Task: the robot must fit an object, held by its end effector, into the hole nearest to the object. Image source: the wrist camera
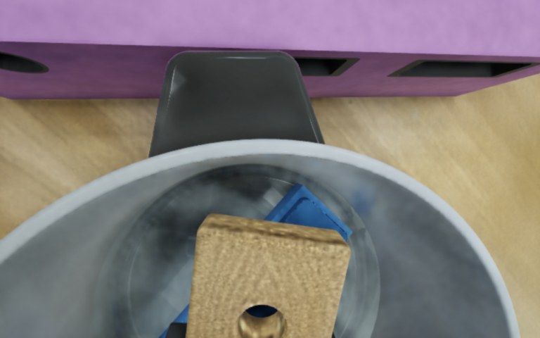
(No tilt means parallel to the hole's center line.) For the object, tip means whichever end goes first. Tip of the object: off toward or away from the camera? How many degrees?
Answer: Toward, 4.8°

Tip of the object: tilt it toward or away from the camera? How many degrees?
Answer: Away, 4.8°

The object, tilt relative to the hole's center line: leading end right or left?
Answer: right

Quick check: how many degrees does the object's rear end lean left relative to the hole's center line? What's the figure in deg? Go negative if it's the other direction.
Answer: 11.7

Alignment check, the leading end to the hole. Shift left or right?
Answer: right

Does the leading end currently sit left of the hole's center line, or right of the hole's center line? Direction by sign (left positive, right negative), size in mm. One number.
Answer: 1.5

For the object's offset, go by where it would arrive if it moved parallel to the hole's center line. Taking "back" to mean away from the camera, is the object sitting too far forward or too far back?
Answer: too far forward

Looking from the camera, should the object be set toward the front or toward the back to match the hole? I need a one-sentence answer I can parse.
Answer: It should be set toward the back.

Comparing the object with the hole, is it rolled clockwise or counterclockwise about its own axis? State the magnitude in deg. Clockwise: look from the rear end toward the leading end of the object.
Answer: counterclockwise, 7.3 degrees
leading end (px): (275, 228)
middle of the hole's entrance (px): (273, 66)
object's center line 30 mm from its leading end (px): (259, 321)
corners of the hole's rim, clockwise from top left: (196, 56), (348, 59), (330, 75), (203, 73)
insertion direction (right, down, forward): [-0.05, -1.00, -0.07]
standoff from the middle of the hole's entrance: 46.5 mm
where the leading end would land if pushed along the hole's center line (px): (267, 55)
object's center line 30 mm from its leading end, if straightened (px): (280, 330)
